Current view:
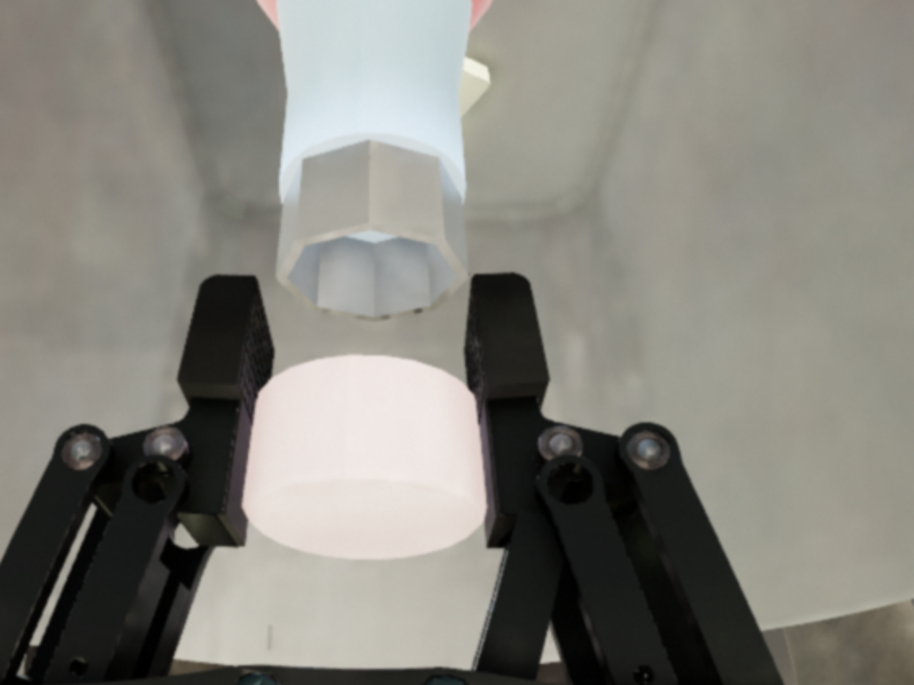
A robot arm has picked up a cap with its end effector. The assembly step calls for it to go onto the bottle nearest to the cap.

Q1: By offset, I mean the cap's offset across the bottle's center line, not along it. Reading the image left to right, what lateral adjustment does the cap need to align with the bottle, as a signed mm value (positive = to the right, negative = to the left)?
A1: +0.6 mm
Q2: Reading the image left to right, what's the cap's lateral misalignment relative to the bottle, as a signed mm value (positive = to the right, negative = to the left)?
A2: -0.6 mm
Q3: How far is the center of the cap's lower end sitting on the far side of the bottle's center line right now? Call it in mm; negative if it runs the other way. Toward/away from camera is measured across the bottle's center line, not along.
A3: +14.4
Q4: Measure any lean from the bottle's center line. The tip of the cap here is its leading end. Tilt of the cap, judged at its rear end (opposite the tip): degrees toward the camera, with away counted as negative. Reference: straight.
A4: 12°
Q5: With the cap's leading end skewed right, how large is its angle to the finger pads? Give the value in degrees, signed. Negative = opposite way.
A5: 0
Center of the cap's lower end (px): (366, 417)
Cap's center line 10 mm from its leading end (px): (365, 483)
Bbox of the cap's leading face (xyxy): [255, 355, 478, 465]
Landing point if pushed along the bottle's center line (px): (367, 327)
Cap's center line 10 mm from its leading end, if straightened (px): (366, 487)
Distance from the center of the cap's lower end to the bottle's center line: 14.4 mm
